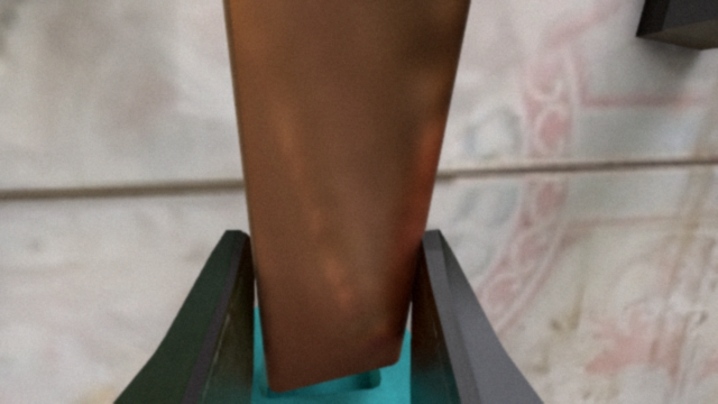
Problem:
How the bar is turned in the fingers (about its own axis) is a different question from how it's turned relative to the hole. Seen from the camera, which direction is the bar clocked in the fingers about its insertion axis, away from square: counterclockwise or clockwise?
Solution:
counterclockwise
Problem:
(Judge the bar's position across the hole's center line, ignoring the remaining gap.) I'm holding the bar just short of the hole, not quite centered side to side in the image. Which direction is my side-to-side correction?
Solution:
Leftward.
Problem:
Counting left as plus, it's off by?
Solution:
-3 mm
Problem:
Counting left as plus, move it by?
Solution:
3 mm
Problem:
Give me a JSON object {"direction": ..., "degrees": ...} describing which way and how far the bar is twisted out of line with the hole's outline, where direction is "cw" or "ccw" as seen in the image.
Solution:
{"direction": "ccw", "degrees": 10}
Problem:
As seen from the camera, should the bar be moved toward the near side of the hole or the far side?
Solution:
far
